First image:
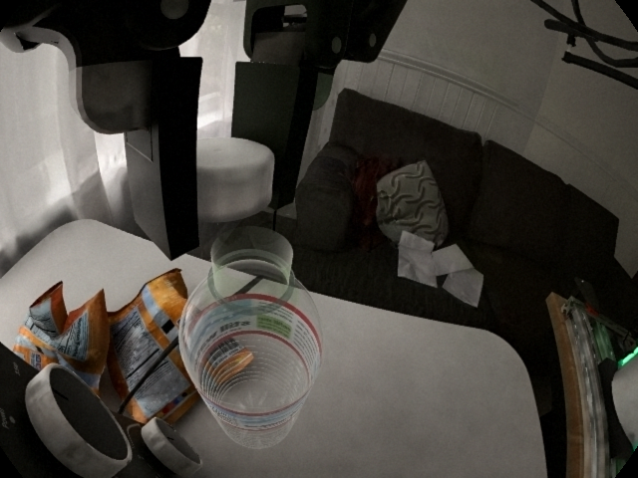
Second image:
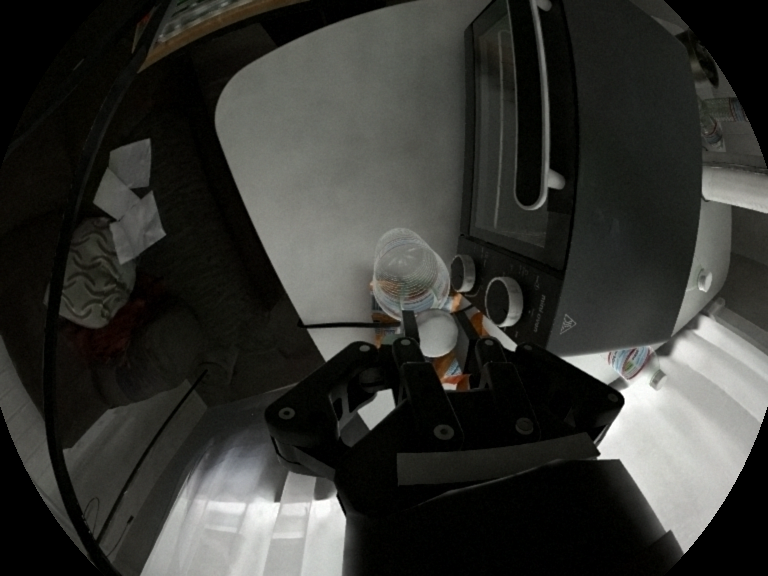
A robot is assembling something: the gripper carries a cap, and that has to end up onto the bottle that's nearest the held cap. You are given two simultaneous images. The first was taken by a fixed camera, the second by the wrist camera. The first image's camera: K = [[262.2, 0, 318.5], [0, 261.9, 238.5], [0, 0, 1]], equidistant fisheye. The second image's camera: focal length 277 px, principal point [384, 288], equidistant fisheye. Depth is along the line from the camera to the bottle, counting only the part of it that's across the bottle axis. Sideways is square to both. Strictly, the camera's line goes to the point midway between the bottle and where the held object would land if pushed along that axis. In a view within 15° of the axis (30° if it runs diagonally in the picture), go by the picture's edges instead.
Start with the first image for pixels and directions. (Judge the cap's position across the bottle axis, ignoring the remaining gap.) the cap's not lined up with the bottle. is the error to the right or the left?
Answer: to the left
